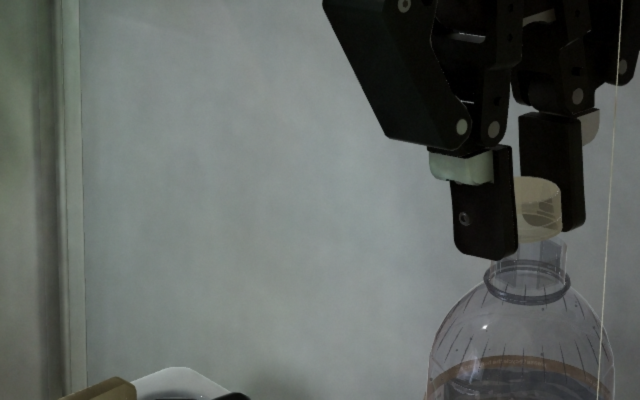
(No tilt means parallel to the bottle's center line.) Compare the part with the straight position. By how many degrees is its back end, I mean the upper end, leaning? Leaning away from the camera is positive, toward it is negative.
+4.0°

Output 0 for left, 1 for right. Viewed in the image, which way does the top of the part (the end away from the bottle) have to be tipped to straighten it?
1

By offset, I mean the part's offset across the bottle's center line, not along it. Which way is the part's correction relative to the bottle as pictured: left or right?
Right

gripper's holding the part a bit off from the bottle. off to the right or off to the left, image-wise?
to the left

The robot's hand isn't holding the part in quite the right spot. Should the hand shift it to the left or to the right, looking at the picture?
It should shift it to the right.

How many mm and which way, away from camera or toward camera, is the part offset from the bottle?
2.2 mm away from the camera.

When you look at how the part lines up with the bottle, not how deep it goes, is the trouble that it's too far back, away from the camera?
Yes
